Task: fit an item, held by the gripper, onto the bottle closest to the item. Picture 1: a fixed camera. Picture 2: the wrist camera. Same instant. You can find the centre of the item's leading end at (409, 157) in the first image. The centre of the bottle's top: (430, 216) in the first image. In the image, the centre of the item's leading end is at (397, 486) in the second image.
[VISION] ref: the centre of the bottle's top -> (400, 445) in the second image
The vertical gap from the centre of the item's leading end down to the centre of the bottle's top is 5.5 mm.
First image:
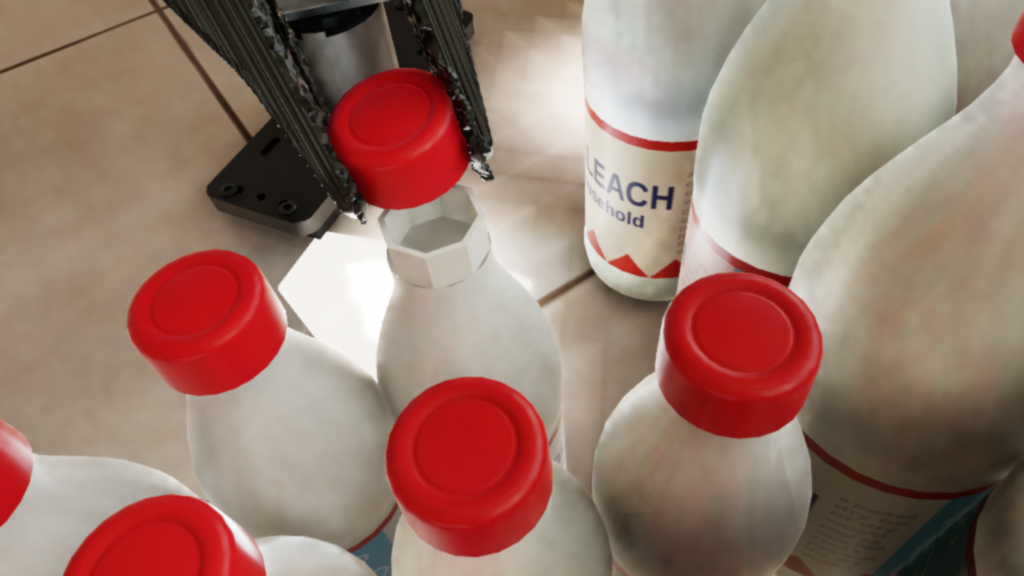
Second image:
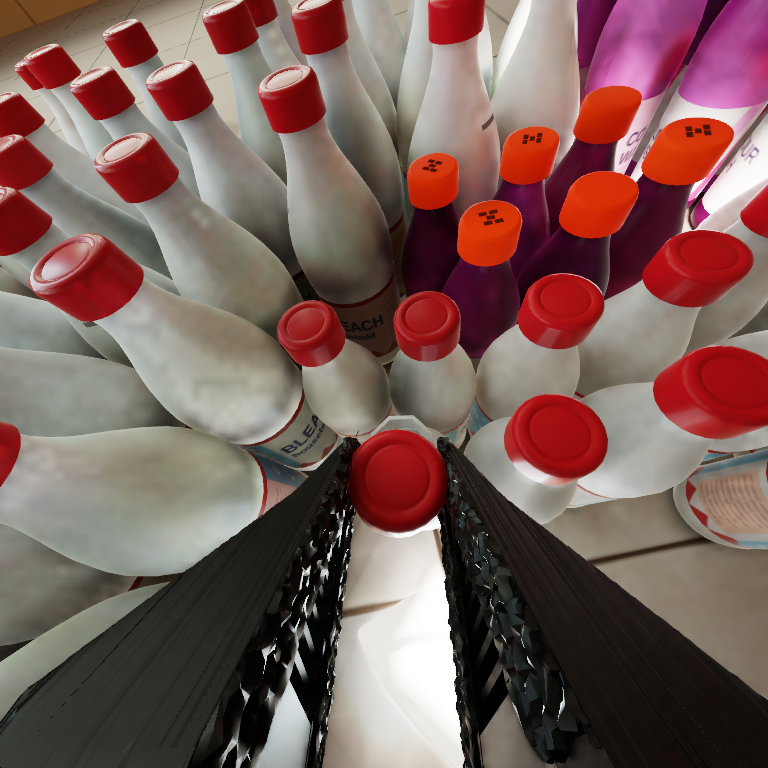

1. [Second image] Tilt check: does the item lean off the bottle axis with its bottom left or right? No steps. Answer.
Left
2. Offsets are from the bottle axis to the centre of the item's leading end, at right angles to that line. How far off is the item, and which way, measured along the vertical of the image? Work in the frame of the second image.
14.5 mm toward the bottom
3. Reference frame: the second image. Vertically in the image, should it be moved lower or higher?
Higher
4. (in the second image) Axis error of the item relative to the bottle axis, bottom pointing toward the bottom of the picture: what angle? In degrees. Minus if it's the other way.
4
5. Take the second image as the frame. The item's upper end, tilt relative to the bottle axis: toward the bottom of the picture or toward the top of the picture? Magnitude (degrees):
Up, 4°
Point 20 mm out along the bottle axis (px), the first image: (413, 148)
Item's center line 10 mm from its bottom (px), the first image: (395, 127)
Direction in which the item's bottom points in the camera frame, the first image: [0.19, 0.50, 0.85]
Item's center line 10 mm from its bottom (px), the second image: (397, 479)
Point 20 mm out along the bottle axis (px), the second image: (392, 428)
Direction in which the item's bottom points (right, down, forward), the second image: [0.03, 0.50, 0.86]
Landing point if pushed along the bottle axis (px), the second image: (399, 488)
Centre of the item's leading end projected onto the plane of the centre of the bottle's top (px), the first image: (414, 175)
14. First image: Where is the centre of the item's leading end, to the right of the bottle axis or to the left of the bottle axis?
Left
